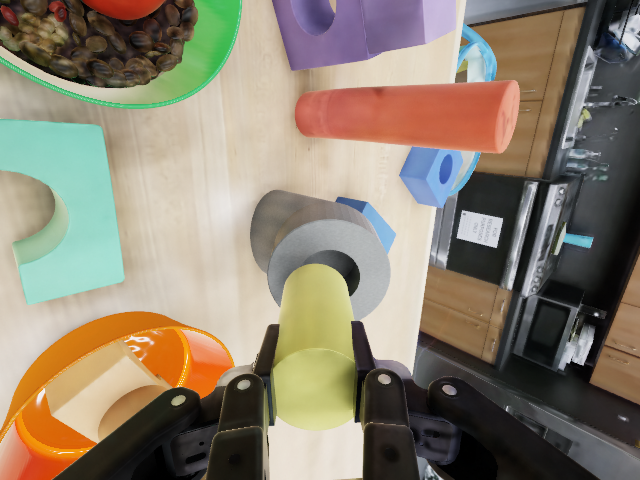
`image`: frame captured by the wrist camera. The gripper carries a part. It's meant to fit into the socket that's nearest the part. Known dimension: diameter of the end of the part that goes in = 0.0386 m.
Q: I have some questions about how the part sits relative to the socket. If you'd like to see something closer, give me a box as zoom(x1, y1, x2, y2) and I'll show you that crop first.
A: zoom(170, 180, 440, 450)
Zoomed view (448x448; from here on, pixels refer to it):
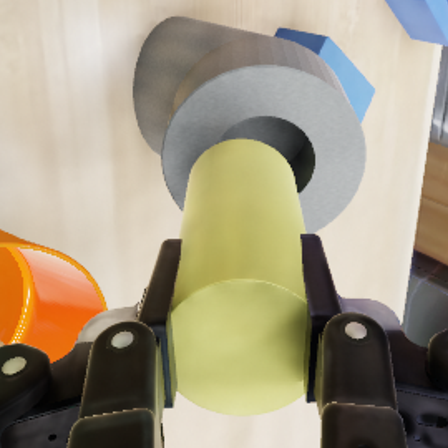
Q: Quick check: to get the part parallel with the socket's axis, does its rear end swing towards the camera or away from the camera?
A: away
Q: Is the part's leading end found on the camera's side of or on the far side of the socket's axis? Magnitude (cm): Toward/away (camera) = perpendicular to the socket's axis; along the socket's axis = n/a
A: far side, 0.05 cm
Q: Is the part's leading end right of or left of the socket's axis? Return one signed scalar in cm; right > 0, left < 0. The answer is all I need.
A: -0.86
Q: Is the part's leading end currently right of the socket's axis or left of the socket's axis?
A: left
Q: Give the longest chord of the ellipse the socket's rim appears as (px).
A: 102 px
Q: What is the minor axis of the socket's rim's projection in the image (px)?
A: 90 px
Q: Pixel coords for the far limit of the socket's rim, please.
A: [265, 206]
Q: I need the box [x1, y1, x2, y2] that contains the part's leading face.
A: [188, 138, 294, 233]
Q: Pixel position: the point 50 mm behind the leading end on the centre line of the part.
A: [241, 280]
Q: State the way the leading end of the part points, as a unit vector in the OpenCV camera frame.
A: [-0.01, -0.34, 0.94]
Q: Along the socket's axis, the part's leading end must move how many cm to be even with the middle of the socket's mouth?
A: 1.59 cm
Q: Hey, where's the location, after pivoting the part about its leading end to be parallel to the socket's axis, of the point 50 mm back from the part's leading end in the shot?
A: [242, 287]
